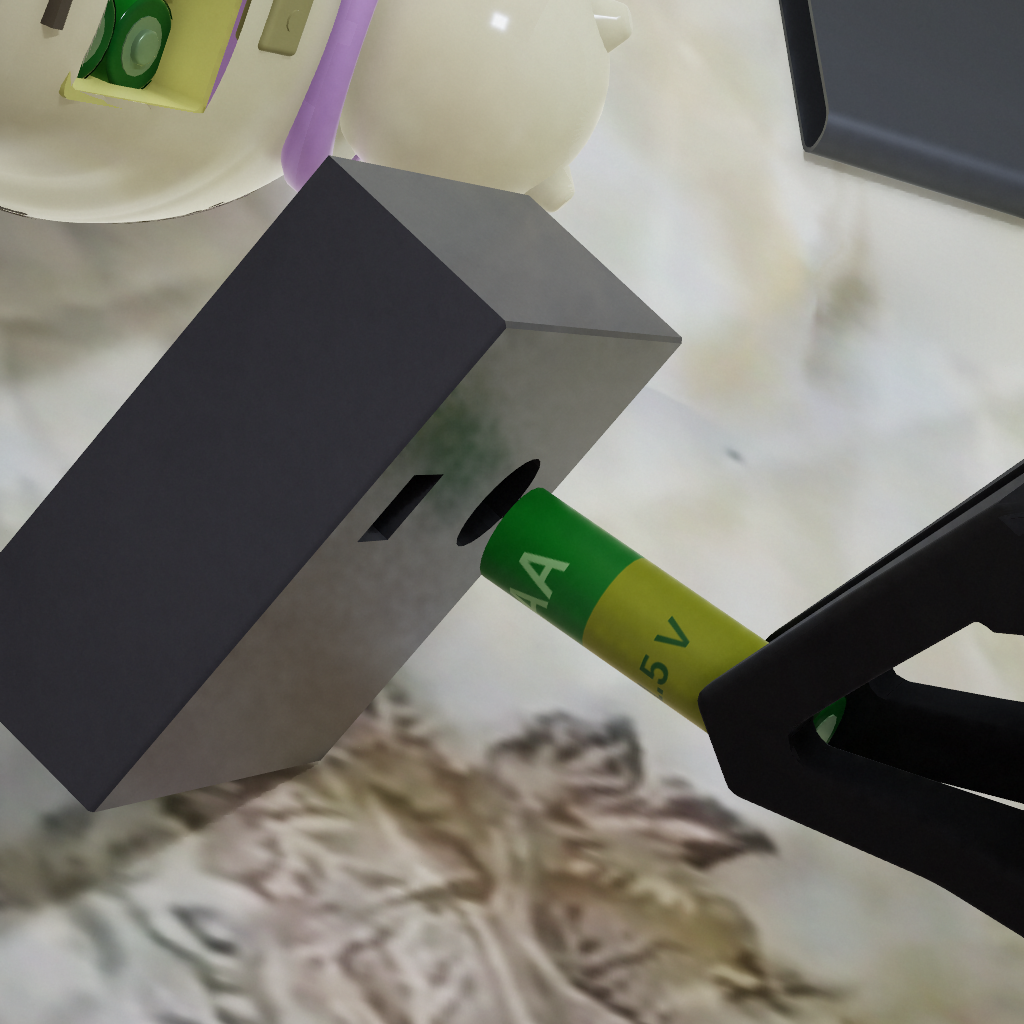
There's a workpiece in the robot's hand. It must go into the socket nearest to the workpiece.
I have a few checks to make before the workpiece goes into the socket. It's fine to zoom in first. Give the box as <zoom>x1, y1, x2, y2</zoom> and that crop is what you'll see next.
<zoom>320, 310, 750, 740</zoom>
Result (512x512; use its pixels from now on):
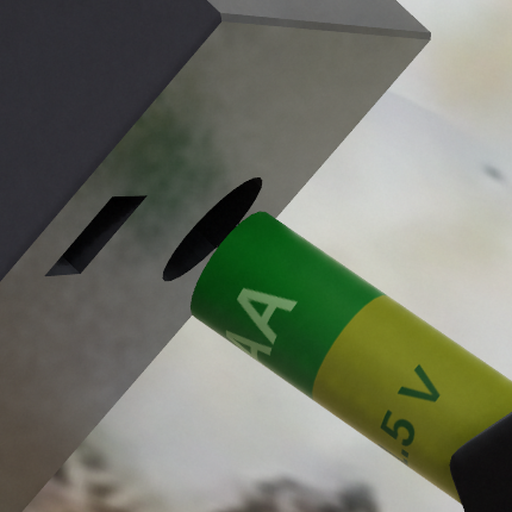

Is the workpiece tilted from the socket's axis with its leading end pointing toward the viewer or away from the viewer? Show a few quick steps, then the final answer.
If it were straight, the workpiece would be seen about 78° from end-on
It's seen about 71° from end-on
Its back end leans 78 - 71 = 7° toward the viewer, so its leading end points away from the viewer
Final answer: away

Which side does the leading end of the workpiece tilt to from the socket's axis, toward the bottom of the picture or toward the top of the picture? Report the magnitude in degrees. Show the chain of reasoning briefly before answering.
Leading end at (220, 258)
30 mm back along its center line: (437, 408)
If it were straight, that would be at (416, 445)
The difference has a component of 41.1 px toward the top of the picture
At about 9.26 px/mm, that's 41.1 / 9.26 = 4.4 mm
Its back end leans asin(4.4 / 30) = 8° that way, so its leading end points toward the bottom of the picture
Final answer: 8 degrees down

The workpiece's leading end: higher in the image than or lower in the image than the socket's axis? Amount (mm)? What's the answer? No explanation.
1.7 mm lower

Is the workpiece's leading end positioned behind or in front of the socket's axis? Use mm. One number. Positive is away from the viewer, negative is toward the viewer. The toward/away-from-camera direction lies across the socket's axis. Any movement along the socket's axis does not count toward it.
-5.0

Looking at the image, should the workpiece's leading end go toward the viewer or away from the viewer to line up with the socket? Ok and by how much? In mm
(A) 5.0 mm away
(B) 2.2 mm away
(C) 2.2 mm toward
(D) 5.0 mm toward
A

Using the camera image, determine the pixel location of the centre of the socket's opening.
(212, 229)

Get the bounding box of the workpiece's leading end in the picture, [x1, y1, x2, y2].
[180, 204, 260, 311]

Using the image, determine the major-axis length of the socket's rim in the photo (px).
141

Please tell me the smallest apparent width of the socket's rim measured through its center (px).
31

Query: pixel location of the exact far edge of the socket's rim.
(223, 240)

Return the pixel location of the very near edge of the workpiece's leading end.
(204, 244)

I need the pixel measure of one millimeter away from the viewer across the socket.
2.0

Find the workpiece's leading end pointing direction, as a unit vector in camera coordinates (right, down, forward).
[-0.78, -0.54, 0.32]

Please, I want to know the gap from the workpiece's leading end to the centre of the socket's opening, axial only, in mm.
4.0

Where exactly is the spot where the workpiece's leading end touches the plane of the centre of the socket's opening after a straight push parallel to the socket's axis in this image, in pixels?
(195, 233)
